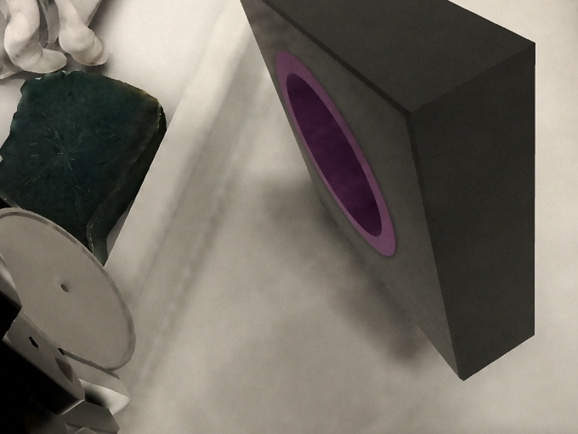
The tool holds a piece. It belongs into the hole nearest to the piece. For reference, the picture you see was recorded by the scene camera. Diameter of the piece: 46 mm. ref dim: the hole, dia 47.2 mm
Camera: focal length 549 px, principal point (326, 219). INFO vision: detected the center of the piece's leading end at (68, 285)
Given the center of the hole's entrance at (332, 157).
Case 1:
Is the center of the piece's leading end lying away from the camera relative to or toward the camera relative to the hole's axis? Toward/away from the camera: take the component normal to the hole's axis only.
toward
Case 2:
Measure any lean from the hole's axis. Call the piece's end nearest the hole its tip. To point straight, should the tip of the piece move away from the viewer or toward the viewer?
away
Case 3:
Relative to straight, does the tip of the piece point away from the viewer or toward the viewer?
toward
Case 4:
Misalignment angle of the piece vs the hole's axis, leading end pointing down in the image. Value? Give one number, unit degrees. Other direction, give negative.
-7
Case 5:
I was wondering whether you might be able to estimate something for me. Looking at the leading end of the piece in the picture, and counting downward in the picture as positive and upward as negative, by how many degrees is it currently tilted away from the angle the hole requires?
-7°
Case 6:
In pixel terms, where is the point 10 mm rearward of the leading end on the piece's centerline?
(35, 310)
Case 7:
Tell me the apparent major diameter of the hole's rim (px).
185 px
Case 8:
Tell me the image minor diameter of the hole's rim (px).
38 px
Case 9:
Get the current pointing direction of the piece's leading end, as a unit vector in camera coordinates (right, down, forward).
[0.80, -0.59, -0.03]
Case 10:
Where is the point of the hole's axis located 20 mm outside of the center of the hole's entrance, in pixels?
(264, 195)
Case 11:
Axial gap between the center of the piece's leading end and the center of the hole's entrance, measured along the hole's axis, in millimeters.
71 mm
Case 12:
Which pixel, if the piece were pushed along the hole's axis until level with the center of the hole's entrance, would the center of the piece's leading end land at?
(326, 142)
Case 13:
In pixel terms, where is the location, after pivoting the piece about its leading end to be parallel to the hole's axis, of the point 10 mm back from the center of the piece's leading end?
(29, 307)
